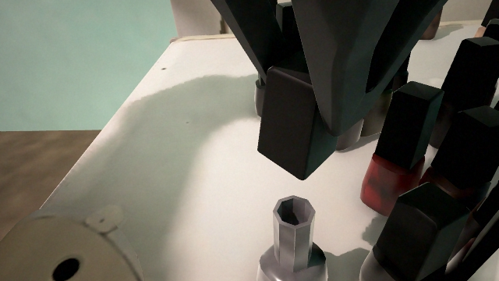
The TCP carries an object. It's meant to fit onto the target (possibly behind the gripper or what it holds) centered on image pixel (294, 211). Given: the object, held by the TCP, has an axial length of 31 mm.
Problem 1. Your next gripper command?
Swing the object's rear end 5° left and 6° away from the camera, pivoting on its leading end. Shift the object 8.4 mm toward the camera. Then push it straight on.

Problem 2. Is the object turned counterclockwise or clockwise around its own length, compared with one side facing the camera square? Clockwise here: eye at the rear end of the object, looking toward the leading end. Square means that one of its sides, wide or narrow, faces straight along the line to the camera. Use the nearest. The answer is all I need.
Clockwise

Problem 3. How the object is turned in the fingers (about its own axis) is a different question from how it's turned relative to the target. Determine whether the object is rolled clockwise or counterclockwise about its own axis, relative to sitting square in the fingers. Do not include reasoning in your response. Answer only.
Counterclockwise
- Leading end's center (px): (296, 149)
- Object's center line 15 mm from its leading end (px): (302, 114)
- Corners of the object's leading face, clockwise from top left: (255, 150), (291, 122), (337, 148), (303, 182)
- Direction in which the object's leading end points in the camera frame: [0.00, 0.72, 0.69]
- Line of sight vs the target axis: 39°
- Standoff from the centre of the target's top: 21.8 mm
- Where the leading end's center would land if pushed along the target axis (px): (295, 193)
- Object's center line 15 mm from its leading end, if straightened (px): (297, 111)
